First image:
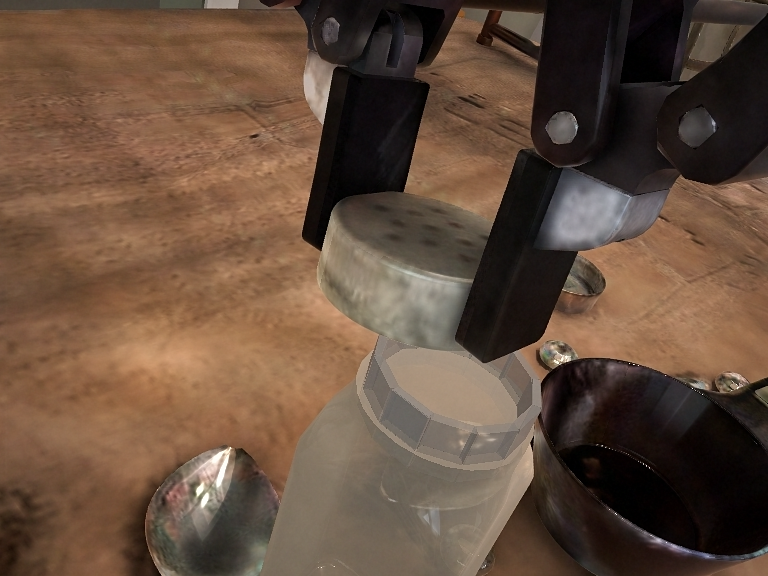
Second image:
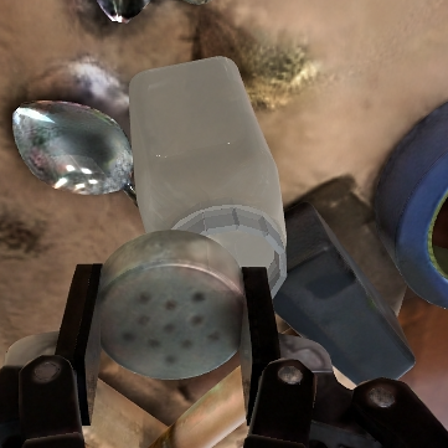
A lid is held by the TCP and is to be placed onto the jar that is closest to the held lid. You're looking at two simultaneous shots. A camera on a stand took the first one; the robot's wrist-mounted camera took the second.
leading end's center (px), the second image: (170,288)
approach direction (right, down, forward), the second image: [-0.12, -0.56, 0.82]
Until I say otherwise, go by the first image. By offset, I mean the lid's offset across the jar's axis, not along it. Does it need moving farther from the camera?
No.
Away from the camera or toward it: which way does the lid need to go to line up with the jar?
toward
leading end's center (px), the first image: (411,298)
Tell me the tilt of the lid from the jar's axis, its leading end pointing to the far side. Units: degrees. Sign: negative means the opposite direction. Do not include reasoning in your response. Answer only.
-7
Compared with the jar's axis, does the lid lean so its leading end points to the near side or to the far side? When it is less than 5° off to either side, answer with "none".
near side
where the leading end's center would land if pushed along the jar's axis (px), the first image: (404,317)
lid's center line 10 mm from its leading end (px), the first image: (425,256)
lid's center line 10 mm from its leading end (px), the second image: (170,311)
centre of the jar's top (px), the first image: (459,367)
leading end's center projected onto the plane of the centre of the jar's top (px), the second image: (169,276)
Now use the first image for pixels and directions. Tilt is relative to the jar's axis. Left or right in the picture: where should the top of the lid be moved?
Right
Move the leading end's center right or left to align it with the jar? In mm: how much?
14.3 mm right
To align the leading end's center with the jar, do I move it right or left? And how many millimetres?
14.3 mm right
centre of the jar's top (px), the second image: (227,274)
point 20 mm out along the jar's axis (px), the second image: (239,323)
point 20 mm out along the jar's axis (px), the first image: (494,288)
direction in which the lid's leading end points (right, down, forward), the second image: [-0.02, -0.50, 0.87]
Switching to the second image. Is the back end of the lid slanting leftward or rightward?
It slants leftward.
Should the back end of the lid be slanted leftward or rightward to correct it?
It should be slanted rightward.
